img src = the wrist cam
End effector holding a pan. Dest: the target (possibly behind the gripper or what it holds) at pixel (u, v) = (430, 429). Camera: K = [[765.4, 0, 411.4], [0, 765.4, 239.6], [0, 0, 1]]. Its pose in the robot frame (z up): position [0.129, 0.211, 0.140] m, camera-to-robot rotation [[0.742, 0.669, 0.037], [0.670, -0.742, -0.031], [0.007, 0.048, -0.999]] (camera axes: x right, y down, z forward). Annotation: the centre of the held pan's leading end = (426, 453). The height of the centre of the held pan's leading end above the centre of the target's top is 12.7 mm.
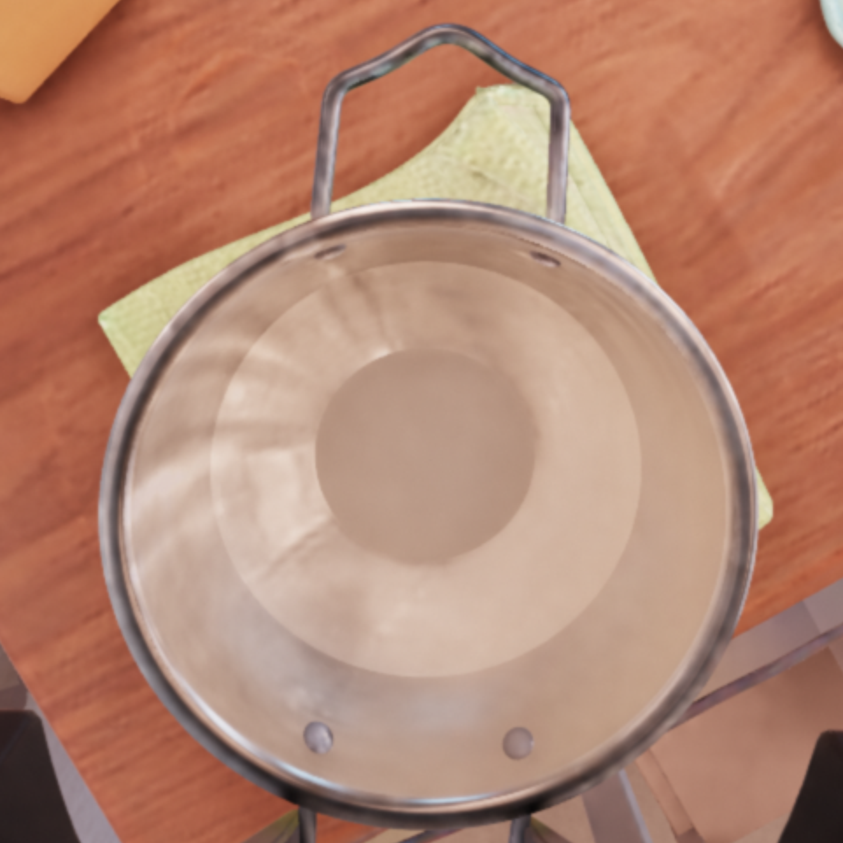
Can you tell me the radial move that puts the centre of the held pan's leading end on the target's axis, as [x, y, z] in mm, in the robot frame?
[0.3, 1.2, 0.0]

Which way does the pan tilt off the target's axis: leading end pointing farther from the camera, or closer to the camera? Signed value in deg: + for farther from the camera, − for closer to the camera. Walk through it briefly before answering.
If it were straight, the pan would be seen about 18° from end-on
It's seen about 22° from end-on
Its tail end leans 22 - 18 = 4° farther from the camera, so its leading end points closer to the camera
Final answer: -4

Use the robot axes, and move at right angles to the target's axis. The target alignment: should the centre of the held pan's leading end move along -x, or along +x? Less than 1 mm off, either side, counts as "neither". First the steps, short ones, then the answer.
Move right ≈ 1.1 mm, along [0.68, 0.74, 0.00]
Move farther from the camera ≈ -0.6 mm, along [0.74, -0.68, 0.00]
x: 1.1 × 0.68 + -0.6 × 0.74 = 0.3 mm
Final answer: neither

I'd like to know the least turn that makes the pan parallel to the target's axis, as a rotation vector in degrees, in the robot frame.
[-2, -2, 0]

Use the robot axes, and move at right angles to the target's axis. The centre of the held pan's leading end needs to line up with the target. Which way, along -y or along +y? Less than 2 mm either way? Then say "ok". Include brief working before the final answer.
Move right ≈ 1.1 mm, along [0.68, 0.74, 0.00]
Move farther from the camera ≈ -0.6 mm, along [0.74, -0.68, 0.00]
y: 1.1 × 0.74 + -0.6 × -0.68 = 1.2 mm
Final answer: ok

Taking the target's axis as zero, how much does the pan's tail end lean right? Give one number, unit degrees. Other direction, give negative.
0

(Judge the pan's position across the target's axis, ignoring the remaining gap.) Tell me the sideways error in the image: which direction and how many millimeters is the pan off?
Left, 1.1 mm

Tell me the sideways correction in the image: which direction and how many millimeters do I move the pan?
Right, 1.1 mm

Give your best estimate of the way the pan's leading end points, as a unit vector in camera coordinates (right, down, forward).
[-0.01, -0.11, 0.99]

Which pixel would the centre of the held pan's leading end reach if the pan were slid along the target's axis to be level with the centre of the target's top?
(425, 433)

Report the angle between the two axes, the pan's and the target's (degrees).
3
